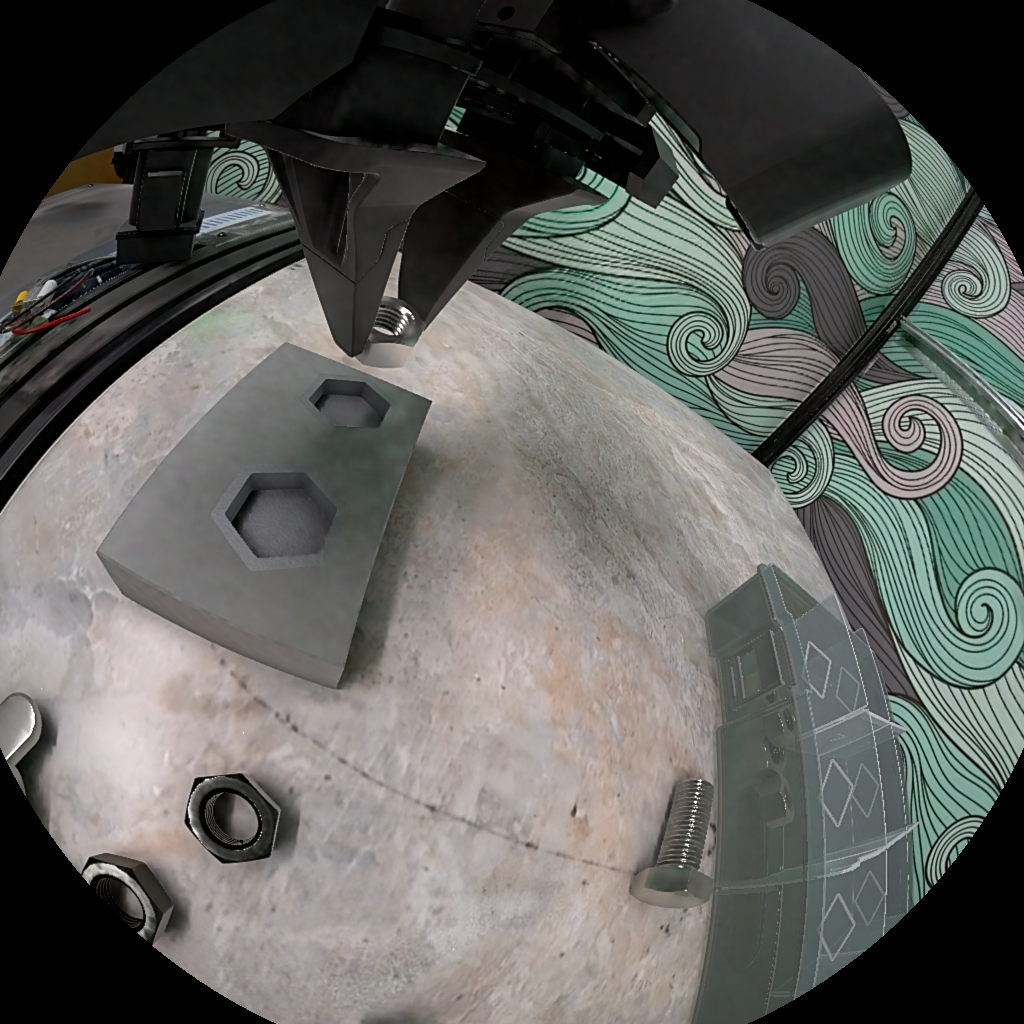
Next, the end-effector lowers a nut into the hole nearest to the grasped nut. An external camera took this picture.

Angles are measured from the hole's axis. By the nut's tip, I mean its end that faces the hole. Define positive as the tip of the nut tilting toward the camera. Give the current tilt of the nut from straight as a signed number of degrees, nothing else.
-15
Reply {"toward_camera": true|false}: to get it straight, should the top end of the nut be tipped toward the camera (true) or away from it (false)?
{"toward_camera": false}
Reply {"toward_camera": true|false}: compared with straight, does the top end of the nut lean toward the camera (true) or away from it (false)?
{"toward_camera": true}
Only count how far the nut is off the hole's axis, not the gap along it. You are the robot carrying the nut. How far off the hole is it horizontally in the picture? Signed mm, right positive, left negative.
+3.0 mm
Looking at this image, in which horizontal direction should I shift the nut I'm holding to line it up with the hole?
To the left.
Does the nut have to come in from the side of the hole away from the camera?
Yes
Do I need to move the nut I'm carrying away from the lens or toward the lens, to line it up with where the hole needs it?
I need to move it toward the lens.
